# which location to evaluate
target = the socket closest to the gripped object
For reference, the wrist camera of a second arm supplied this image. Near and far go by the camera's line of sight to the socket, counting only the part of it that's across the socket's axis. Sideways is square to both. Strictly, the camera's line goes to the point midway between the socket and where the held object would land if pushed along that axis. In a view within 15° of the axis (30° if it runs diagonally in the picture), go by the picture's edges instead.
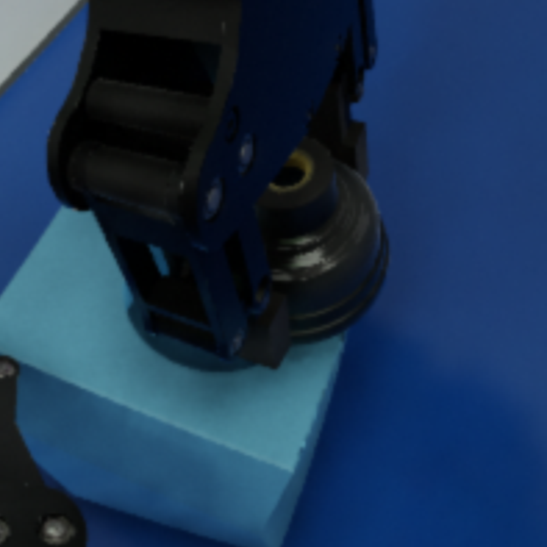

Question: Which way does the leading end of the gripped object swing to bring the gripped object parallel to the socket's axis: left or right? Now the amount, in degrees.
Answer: Left, 14 degrees

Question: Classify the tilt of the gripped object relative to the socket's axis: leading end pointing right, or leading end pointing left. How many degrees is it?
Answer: Right, 14 degrees

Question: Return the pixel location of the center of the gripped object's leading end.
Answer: (299, 266)

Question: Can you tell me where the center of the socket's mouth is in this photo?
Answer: (217, 289)

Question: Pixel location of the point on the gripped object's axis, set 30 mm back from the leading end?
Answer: (287, 174)

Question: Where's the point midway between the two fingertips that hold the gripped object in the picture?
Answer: (289, 246)

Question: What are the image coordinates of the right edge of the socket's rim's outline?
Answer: (308, 308)

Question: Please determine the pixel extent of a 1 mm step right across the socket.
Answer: 4.3

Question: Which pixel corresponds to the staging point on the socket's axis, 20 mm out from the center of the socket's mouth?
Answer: (227, 229)

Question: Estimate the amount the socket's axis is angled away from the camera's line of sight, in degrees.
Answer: 38 degrees

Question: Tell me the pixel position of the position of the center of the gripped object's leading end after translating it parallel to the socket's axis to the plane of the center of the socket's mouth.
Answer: (295, 280)
